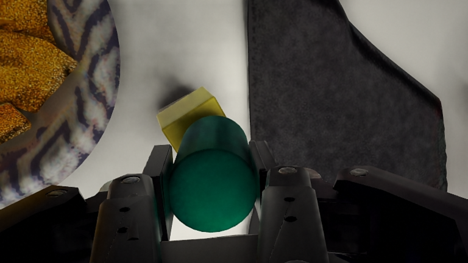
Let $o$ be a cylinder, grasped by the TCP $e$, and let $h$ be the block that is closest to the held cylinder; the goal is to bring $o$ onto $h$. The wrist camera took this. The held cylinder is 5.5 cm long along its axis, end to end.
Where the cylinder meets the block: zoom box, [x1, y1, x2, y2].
[90, 40, 300, 250]
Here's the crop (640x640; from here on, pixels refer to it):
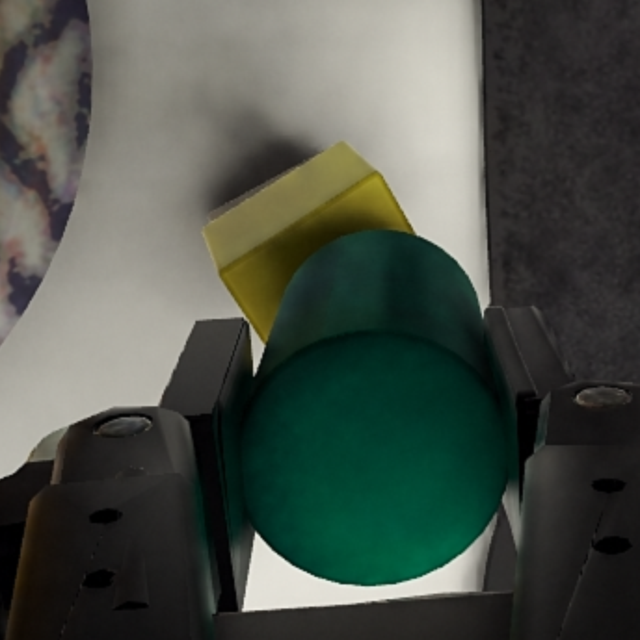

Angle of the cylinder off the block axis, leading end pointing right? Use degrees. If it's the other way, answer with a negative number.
14

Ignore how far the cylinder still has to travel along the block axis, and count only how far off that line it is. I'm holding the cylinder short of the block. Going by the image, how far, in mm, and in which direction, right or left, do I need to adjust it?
3 mm, left

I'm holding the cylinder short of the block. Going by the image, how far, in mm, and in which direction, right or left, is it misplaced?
3 mm, right

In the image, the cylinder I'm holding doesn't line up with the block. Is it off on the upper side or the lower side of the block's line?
lower

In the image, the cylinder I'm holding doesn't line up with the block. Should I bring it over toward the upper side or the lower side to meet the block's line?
upper
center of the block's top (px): [345, 296]
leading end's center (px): [379, 326]
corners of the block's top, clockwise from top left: [215, 269], [381, 169], [466, 322], [310, 419]
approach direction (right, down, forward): [-0.29, -0.26, 0.92]

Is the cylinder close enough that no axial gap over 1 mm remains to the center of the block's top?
no
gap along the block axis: 12 mm
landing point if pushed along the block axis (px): [361, 305]
